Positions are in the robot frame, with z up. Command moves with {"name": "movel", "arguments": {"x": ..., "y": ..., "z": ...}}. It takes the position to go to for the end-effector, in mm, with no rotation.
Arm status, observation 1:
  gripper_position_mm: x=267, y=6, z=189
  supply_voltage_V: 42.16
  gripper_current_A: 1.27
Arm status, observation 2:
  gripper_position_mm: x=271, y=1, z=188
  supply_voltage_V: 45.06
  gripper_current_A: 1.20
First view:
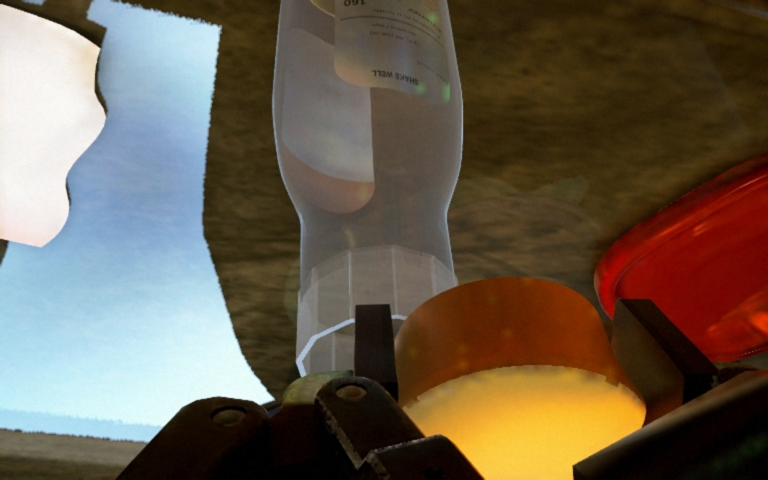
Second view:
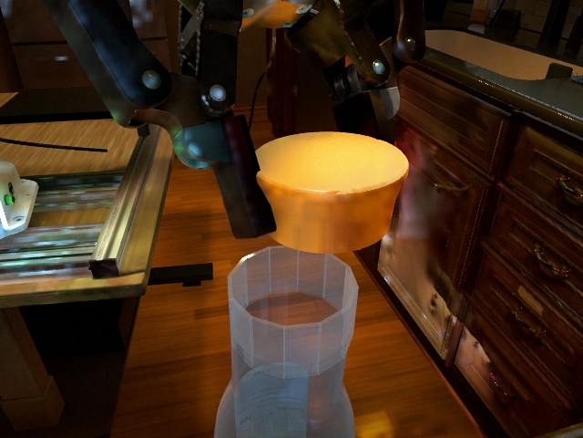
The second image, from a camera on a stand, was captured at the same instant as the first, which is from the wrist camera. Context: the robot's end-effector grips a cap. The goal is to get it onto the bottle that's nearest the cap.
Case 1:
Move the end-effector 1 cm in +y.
{"name": "movel", "arguments": {"x": 271, "y": 11, "z": 188}}
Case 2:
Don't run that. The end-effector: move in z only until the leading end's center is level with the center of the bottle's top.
{"name": "movel", "arguments": {"x": 271, "y": 1, "z": 182}}
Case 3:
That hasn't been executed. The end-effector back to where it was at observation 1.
{"name": "movel", "arguments": {"x": 267, "y": 6, "z": 189}}
